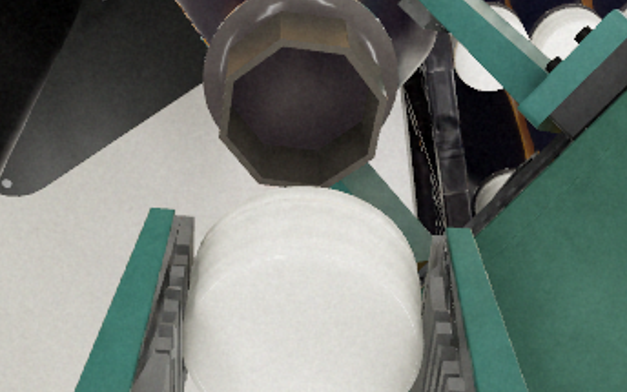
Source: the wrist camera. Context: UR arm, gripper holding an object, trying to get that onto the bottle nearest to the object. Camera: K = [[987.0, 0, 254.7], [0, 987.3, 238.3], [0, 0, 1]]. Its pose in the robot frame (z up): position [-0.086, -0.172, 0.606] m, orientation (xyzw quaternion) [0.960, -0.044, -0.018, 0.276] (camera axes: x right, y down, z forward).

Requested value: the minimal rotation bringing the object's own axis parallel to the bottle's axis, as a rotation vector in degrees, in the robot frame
[0, 4, 0]
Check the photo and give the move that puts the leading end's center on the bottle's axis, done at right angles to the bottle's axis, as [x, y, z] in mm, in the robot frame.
[1.4, 14.7, 0.0]
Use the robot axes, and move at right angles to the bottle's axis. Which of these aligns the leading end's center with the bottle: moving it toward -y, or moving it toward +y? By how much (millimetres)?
+y, 14.7 mm
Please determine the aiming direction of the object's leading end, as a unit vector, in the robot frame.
[0.06, 0.01, -1.00]
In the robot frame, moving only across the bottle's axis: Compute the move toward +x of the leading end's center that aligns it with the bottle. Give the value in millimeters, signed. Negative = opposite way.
1.4
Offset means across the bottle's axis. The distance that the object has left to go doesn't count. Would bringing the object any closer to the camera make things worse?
No
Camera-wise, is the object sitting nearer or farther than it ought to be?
farther
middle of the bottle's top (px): (301, 119)
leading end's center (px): (304, 281)
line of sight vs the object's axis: 35.4 degrees
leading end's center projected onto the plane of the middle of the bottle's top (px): (299, 189)
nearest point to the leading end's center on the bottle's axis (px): (307, 204)
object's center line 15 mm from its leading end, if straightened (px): (307, 337)
